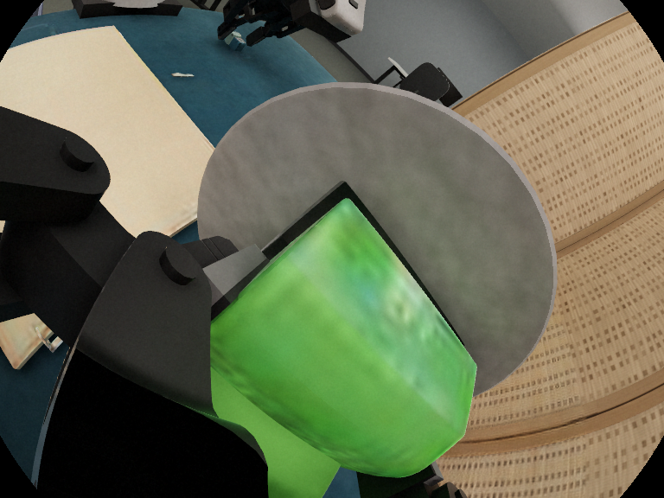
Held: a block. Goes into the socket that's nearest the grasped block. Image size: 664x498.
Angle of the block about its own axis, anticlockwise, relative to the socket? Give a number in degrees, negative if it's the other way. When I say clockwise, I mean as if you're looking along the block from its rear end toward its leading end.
1

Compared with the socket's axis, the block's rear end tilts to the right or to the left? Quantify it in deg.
1° left

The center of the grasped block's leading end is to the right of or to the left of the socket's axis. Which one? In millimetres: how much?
5.1 mm right

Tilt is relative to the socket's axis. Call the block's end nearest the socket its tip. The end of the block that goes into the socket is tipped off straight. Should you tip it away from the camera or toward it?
away

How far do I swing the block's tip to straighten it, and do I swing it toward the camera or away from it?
3°, away from the camera

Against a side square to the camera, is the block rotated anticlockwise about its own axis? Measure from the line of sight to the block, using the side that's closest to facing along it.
No
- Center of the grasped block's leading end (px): (348, 324)
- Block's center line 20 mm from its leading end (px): (318, 373)
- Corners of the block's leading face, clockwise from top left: (244, 282), (348, 194), (478, 365), (347, 384)
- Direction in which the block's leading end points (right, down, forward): [0.45, -0.52, 0.73]
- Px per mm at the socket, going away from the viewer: 1.9
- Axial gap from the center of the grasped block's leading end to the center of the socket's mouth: 5.0 mm
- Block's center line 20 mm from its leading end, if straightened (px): (320, 373)
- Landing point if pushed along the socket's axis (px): (353, 313)
